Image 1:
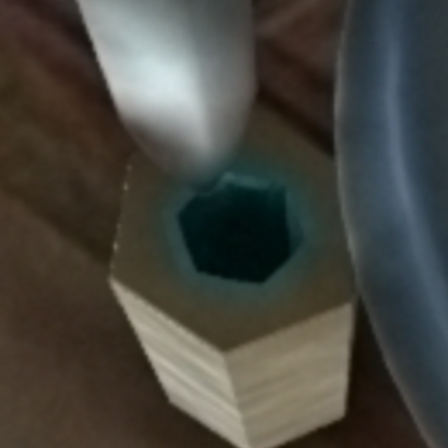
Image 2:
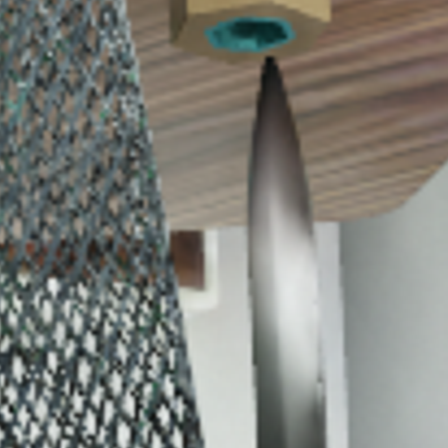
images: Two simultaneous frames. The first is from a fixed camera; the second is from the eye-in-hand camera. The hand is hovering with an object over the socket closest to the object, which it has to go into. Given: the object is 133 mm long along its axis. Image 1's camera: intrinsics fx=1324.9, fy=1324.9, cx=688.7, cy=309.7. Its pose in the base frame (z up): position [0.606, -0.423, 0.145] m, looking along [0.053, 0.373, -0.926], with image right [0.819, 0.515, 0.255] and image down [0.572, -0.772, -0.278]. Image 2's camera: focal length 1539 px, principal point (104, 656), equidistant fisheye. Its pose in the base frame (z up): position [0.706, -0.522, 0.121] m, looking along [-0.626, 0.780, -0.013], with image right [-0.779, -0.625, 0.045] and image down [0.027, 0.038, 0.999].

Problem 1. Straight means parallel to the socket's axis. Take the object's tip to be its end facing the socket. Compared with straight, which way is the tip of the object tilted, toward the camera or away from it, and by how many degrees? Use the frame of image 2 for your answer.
Away from the camera, 6°

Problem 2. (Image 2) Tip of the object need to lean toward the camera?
Yes

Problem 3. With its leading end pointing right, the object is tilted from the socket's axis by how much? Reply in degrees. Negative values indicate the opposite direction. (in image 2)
1

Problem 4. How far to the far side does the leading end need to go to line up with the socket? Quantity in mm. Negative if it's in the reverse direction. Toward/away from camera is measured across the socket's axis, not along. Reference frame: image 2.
-3.0
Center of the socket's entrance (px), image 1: (241, 227)
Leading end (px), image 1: (203, 184)
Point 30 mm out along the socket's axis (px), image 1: (210, 48)
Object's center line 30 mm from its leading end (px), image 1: (170, 32)
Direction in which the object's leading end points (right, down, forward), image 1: [-0.29, 0.19, 0.94]
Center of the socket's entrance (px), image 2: (250, 34)
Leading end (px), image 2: (270, 58)
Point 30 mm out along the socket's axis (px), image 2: (267, 265)
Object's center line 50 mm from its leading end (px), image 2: (292, 444)
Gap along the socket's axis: 2.2 mm
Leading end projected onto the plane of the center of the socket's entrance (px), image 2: (268, 42)
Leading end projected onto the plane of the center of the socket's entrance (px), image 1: (205, 195)
